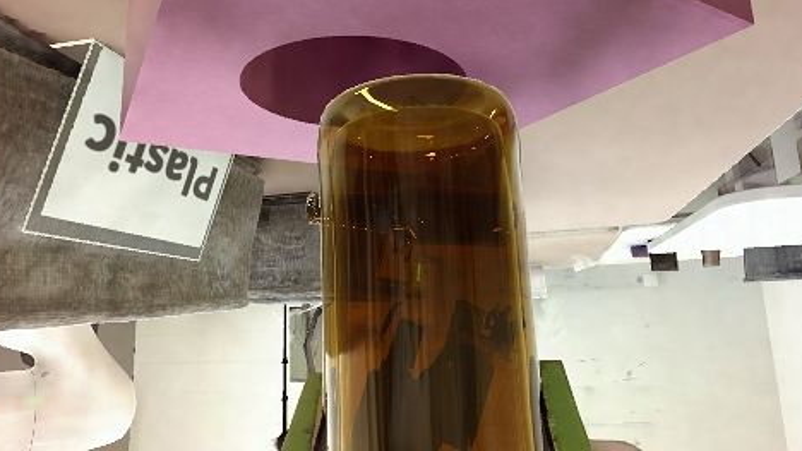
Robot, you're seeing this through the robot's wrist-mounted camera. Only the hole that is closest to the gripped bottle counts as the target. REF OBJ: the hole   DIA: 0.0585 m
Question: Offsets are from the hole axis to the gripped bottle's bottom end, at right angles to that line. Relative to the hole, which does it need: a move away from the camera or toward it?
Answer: toward

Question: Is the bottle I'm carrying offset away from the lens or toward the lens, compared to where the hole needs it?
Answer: It's offset away from the lens.

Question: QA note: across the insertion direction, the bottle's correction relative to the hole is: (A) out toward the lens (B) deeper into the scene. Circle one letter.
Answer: A

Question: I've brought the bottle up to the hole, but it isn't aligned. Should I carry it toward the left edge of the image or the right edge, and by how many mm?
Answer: The left edge, 15.9 mm
